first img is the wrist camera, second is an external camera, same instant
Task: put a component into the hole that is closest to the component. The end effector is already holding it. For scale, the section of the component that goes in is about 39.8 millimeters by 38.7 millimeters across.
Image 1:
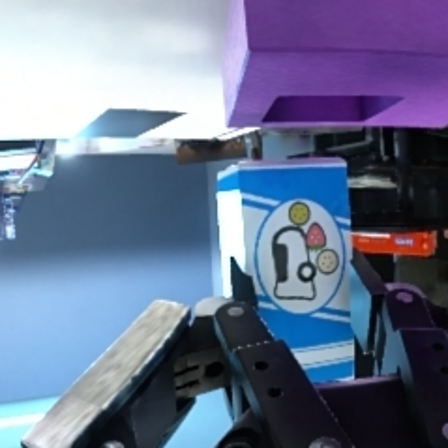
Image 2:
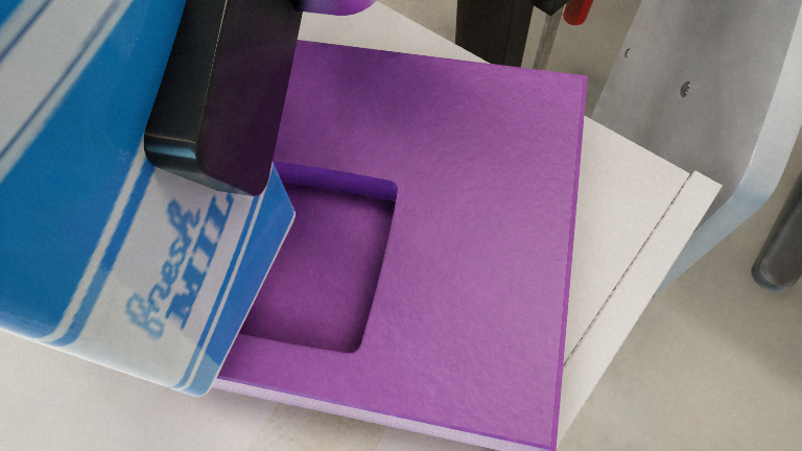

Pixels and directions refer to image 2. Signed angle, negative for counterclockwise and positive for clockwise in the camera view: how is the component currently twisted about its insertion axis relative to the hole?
8°
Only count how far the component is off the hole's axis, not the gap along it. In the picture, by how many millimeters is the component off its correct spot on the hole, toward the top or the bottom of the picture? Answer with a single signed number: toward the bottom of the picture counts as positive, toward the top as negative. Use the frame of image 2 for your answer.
+11.3 mm
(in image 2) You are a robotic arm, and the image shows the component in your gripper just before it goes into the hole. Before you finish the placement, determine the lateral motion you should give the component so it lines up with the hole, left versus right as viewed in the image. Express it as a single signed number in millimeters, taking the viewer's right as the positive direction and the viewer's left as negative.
+19.2 mm
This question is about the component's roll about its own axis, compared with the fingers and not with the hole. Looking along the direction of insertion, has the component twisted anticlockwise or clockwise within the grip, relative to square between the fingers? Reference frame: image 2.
clockwise
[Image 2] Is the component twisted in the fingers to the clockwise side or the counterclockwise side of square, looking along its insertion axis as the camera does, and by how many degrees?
the clockwise side, 9 degrees
